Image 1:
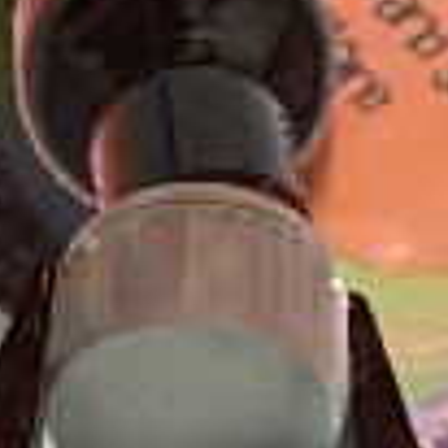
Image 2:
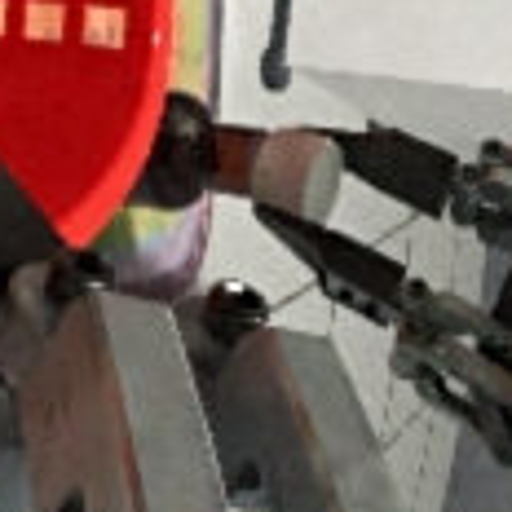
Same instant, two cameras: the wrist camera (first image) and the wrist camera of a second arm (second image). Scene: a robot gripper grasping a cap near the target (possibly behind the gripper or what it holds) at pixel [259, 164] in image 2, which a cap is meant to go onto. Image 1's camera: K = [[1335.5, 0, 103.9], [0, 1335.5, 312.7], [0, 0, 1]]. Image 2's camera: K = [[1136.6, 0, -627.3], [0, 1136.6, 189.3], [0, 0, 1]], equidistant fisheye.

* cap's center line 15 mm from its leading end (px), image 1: (194, 385)
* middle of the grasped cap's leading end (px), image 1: (199, 287)
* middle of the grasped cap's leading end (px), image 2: (272, 171)
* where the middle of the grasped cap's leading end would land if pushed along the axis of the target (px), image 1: (193, 253)
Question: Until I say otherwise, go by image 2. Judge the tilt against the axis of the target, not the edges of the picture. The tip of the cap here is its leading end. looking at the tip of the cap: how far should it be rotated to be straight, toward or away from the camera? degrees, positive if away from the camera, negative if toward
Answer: -4°
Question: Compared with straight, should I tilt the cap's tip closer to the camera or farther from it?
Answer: Closer to the camera.
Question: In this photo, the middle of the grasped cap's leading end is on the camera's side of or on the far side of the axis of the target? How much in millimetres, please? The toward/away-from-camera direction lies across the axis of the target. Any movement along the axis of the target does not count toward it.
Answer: 0.9 mm to the camera's side
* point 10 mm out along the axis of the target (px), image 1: (221, 310)
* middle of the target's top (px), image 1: (210, 251)
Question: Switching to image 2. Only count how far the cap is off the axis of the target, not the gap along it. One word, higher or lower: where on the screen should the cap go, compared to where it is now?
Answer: higher
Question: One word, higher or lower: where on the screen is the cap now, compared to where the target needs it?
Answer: lower
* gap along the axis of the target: 5.9 mm
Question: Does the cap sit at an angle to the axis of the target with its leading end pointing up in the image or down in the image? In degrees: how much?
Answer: 8° up
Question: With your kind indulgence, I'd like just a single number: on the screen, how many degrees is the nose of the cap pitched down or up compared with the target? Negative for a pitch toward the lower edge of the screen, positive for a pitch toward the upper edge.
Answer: +8°
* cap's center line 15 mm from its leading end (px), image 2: (308, 184)
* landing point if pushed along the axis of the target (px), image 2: (258, 169)
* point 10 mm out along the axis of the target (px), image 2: (284, 168)
